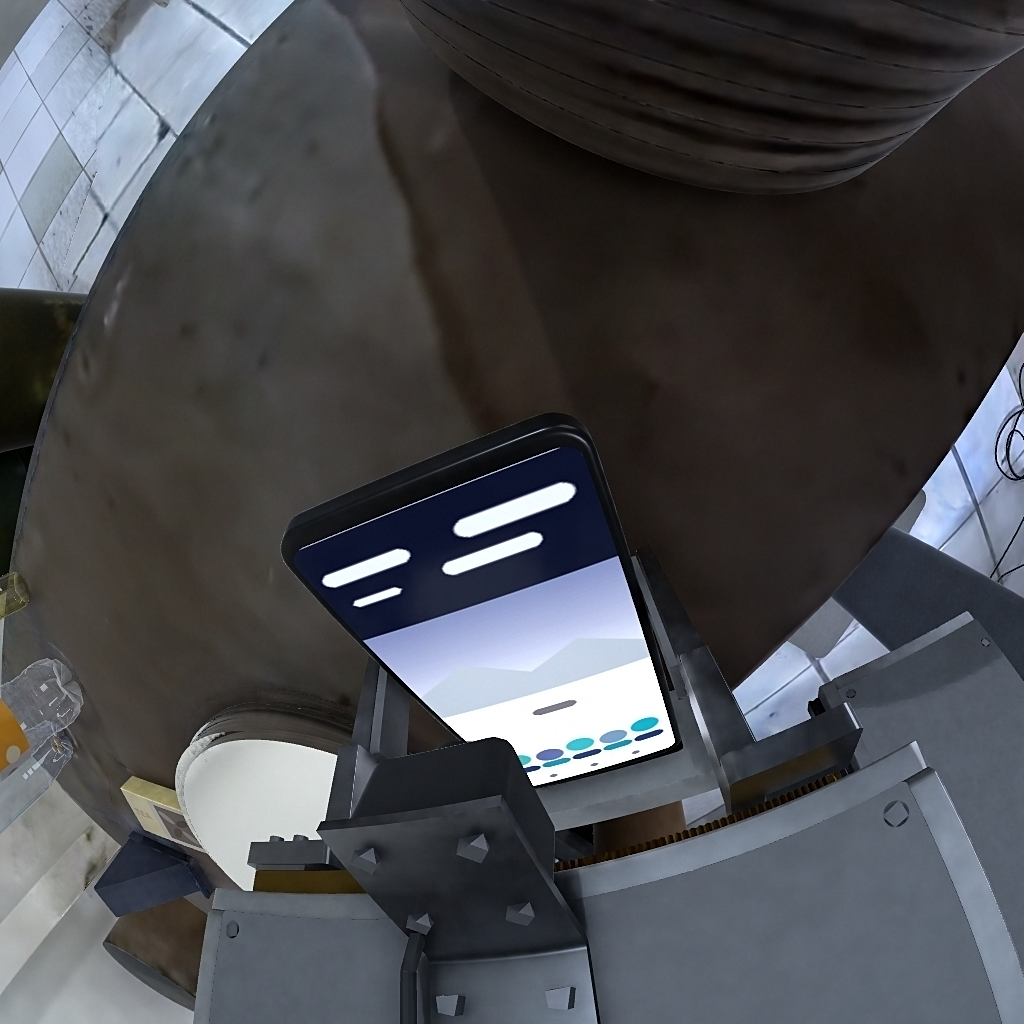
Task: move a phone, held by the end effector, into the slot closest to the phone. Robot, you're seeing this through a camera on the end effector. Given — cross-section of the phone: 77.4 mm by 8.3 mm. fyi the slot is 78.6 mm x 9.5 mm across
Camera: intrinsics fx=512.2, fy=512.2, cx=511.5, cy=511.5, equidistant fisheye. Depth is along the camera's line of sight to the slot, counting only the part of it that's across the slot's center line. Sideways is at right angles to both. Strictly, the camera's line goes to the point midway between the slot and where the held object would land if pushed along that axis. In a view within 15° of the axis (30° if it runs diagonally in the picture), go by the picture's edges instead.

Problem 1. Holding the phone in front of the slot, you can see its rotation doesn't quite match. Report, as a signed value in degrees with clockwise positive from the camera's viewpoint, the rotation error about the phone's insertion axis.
-2 degrees
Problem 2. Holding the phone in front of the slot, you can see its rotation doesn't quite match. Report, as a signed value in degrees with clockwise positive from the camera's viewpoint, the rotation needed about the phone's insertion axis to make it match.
+2 degrees
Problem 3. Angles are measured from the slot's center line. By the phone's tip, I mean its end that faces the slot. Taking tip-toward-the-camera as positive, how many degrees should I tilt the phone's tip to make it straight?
3 degrees
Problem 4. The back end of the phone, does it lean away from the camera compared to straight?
No
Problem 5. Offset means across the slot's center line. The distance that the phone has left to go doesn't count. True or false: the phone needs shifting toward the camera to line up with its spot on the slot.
False
